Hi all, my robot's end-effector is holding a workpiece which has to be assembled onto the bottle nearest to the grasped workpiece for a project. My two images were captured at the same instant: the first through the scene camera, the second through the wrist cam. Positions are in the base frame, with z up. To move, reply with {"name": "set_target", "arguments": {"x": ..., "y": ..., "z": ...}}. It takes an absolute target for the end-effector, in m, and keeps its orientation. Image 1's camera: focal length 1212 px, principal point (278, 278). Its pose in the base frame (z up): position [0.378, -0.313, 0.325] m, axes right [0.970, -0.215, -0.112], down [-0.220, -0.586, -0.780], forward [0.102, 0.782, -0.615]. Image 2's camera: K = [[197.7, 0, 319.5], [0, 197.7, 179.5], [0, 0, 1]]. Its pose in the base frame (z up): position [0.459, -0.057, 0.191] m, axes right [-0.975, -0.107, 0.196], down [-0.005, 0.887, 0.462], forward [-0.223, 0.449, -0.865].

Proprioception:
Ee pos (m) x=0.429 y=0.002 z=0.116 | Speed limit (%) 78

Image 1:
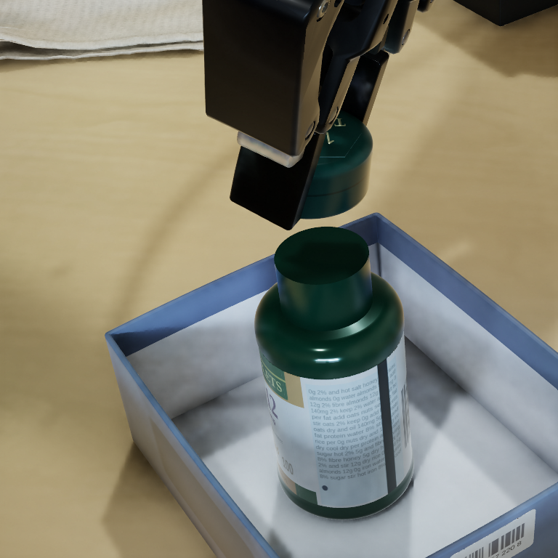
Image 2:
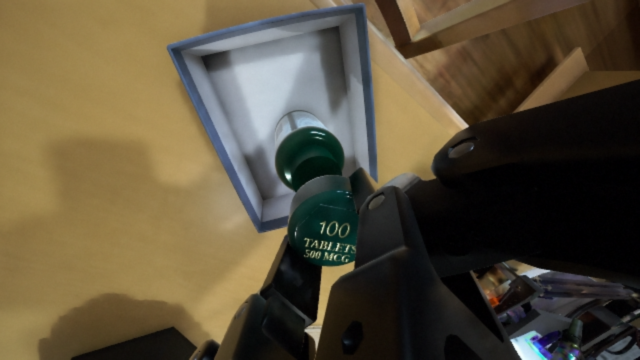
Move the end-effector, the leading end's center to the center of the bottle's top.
{"name": "set_target", "arguments": {"x": 0.431, "y": -0.002, "z": 0.090}}
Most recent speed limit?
78%
